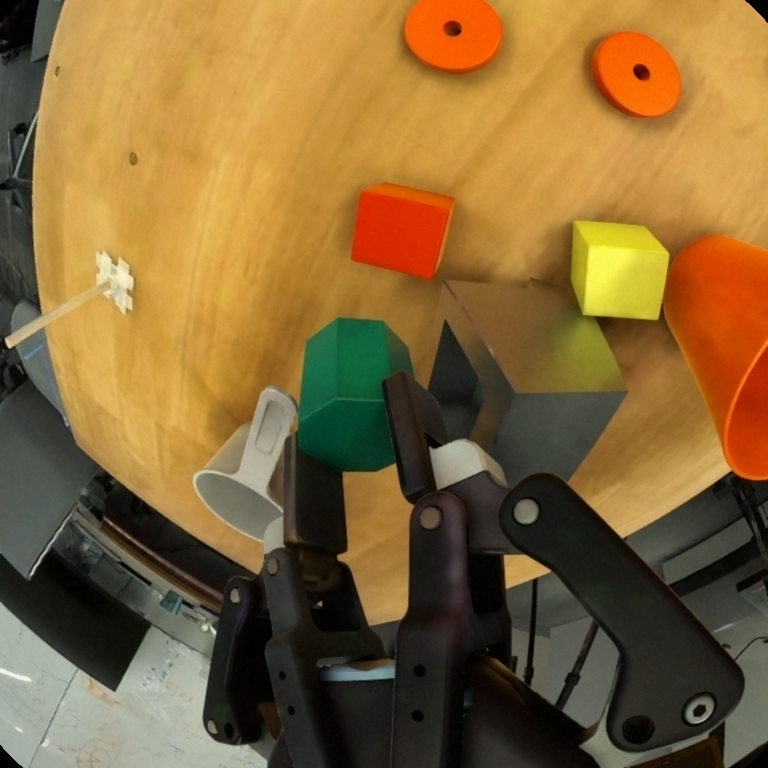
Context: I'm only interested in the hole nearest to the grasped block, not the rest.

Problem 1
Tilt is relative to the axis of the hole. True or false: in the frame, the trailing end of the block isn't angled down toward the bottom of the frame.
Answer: True

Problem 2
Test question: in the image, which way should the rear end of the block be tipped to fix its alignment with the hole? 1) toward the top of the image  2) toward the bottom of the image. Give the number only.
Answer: 2

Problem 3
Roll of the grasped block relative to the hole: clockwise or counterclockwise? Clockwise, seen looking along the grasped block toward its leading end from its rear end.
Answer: clockwise

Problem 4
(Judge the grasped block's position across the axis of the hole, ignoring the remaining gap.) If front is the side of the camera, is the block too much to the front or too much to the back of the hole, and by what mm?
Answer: Too much to the back, 2 mm.

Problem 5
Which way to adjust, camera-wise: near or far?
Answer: Near.

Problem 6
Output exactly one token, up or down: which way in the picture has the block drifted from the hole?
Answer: up

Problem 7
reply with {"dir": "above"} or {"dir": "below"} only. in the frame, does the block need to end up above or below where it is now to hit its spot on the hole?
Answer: {"dir": "below"}

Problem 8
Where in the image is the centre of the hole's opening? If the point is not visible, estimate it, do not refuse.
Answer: (448, 399)

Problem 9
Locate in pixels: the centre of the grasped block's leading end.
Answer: (411, 397)

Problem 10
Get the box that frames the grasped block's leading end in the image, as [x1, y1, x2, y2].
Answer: [399, 342, 426, 458]

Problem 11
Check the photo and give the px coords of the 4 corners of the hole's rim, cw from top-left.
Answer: (444, 317), (486, 393), (450, 482), (423, 402)

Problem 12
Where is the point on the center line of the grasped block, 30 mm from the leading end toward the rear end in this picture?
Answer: (323, 394)

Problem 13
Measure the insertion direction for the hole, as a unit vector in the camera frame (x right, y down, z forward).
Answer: [0.98, 0.00, 0.19]

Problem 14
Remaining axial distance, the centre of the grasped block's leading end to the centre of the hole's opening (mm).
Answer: 13 mm

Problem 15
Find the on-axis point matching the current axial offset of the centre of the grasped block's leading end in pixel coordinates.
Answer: (412, 399)

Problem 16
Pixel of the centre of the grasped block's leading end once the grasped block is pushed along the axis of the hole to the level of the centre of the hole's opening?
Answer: (446, 397)
